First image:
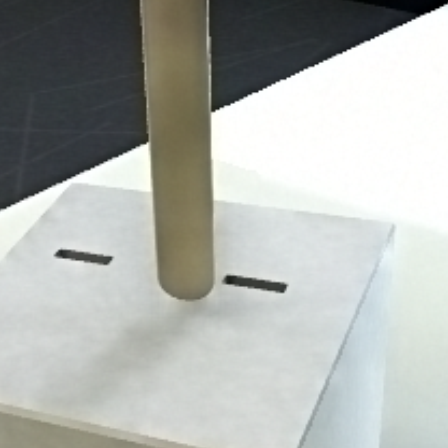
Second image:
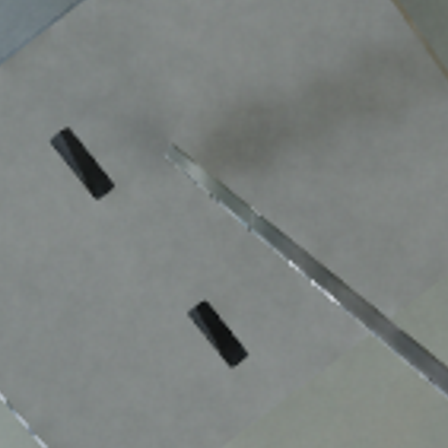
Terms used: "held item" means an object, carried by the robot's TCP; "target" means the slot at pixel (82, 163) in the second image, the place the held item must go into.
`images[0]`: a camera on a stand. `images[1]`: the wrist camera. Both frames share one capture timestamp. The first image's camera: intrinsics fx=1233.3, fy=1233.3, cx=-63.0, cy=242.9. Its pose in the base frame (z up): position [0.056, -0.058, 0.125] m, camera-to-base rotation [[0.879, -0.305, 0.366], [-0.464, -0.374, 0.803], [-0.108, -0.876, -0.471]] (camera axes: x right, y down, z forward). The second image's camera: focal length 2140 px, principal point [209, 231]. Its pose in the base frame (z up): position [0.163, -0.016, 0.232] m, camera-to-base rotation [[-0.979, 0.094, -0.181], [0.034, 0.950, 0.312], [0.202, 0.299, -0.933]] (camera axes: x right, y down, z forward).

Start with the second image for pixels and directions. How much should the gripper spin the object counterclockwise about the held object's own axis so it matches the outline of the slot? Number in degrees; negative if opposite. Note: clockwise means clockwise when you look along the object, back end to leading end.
-10
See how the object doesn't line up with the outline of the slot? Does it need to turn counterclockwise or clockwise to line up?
clockwise
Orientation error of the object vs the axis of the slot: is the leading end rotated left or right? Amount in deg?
Left, 4 deg
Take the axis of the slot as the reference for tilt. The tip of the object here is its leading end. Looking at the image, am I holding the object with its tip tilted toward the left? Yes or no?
Yes
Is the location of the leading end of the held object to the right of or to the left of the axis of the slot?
Right
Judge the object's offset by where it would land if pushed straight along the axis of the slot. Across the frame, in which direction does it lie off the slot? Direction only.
right
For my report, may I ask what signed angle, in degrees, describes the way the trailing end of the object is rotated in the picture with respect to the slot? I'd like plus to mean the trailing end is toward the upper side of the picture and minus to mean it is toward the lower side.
+3°
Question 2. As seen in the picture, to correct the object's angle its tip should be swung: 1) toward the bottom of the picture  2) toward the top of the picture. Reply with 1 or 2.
2
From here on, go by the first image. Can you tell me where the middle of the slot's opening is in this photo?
[254, 283]
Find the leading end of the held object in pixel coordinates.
[187, 298]
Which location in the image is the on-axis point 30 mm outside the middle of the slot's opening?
[258, 34]
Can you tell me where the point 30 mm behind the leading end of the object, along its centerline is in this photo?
[176, 53]
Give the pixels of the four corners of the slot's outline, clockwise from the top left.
[226, 274], [289, 283], [284, 293], [220, 283]
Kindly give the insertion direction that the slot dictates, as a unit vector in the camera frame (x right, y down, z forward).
[0.11, 0.88, 0.47]
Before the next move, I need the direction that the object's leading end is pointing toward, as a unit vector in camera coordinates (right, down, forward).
[0.14, 0.83, 0.54]
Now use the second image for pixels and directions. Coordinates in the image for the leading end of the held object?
[185, 164]
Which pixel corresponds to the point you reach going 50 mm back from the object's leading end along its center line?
[374, 322]
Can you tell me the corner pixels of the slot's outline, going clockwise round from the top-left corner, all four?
[48, 140], [67, 125], [116, 186], [97, 201]
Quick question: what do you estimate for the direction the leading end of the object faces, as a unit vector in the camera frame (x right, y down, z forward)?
[-0.27, -0.24, 0.93]
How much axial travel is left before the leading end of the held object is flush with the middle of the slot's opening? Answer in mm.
1.2 mm
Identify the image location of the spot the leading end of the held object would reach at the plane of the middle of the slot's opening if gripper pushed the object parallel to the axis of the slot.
[183, 161]
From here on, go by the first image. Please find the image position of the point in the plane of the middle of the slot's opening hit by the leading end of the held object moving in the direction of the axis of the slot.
[187, 307]
